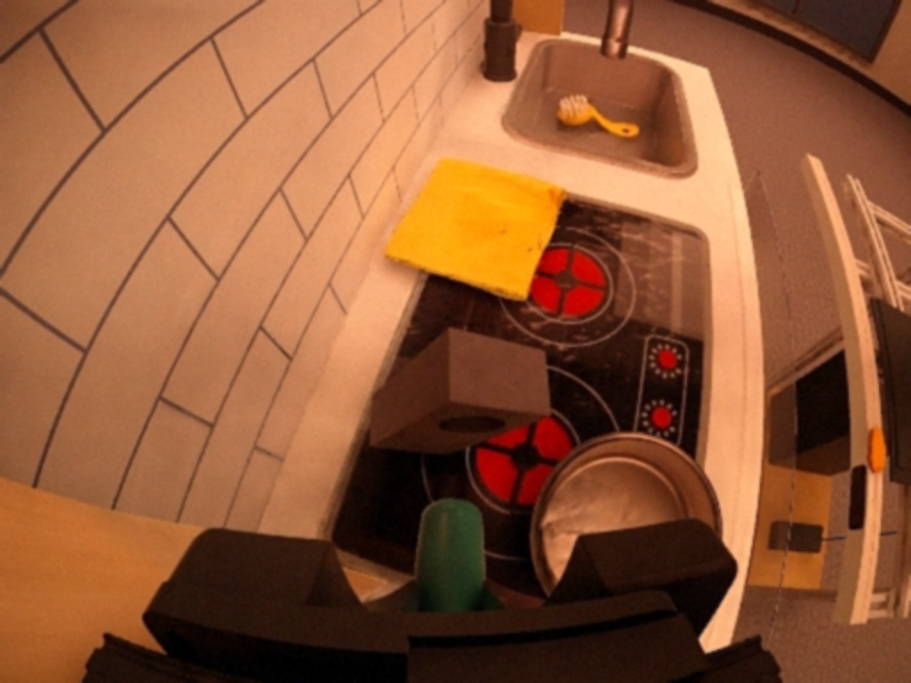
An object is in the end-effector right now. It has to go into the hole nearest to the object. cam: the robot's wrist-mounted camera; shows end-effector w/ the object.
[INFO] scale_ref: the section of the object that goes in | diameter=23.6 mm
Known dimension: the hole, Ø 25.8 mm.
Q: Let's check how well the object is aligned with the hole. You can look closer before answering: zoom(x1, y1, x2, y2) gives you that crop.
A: zoom(310, 360, 610, 660)
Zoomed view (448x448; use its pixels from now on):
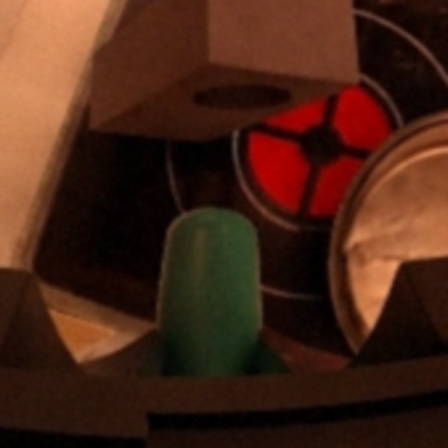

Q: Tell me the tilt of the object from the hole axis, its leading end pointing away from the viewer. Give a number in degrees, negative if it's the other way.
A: 8

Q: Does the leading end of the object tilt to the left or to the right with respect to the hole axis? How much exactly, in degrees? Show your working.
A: Leading end at (212, 209)
30 mm back along its center line: (212, 325)
If it were straight, that would be at (213, 325)
The difference has a component of 0.6 px to the left
At about 4.09 px/mm, that's 0.6 / 4.09 = 0.1 mm
Its back end leans asin(0.1 / 30) = 0° that way
=> 0°

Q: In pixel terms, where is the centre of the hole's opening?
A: (242, 98)

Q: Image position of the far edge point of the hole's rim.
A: (241, 109)

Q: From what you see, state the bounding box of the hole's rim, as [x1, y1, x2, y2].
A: [192, 85, 292, 109]

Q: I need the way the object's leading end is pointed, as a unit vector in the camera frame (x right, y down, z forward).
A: [0.00, -0.83, 0.55]

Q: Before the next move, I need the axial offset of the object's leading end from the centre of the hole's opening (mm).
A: 28.3

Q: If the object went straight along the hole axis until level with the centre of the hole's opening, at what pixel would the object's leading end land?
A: (211, 103)

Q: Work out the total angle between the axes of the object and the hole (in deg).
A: 8
